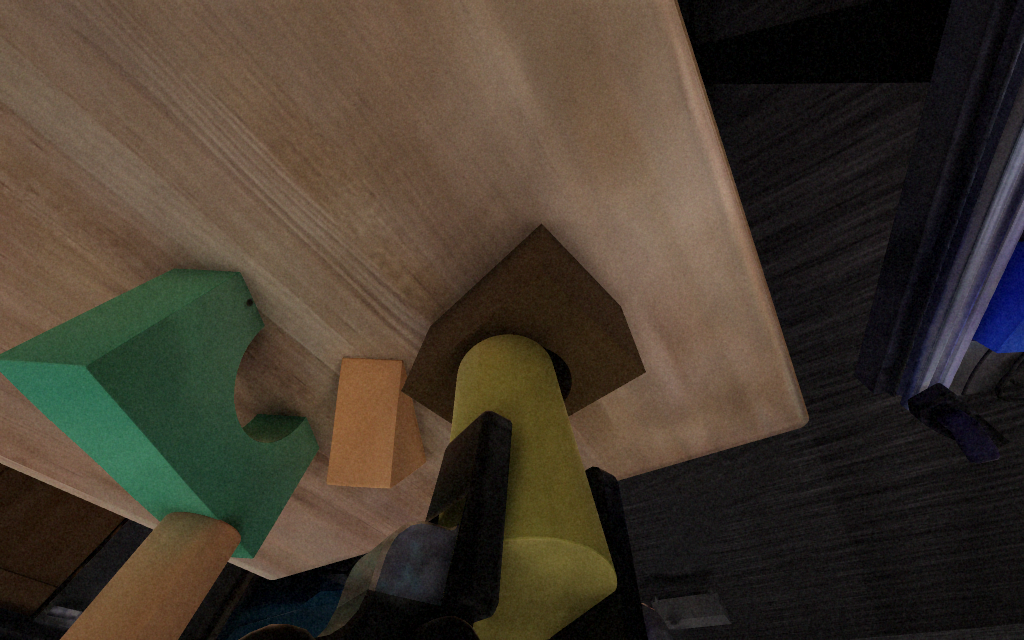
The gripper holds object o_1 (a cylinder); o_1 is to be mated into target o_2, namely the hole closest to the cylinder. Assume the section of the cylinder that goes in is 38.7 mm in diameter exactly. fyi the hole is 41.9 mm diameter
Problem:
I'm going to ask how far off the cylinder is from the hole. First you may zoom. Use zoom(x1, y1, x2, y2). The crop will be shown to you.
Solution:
zoom(200, 160, 680, 640)
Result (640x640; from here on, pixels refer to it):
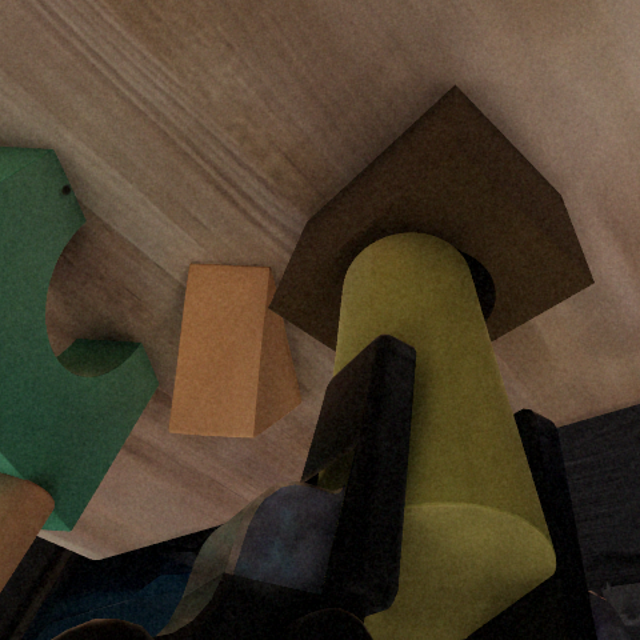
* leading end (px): x=407, y=288
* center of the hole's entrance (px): x=430, y=297
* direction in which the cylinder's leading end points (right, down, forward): [-0.06, -0.43, 0.90]
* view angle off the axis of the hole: 44°
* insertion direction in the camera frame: [0.06, -0.56, 0.83]
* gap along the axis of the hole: 5.3 mm
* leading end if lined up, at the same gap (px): x=429, y=309
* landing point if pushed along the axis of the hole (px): x=408, y=276
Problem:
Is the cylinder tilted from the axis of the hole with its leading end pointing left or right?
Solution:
left
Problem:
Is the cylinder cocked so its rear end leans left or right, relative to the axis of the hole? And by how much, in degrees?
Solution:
7° right
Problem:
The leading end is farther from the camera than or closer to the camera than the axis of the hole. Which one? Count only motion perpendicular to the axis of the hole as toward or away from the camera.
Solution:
closer
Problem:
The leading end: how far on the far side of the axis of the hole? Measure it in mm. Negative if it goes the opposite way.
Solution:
-8.0
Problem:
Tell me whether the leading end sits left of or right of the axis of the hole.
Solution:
left
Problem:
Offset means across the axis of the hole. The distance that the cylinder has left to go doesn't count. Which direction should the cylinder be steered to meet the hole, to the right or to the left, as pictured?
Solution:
It should be steered to the right.
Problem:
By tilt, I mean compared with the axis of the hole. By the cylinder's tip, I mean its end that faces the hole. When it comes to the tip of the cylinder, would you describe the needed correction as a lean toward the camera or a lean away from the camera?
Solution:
Toward
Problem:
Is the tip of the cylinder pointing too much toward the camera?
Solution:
No
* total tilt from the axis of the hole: 11°
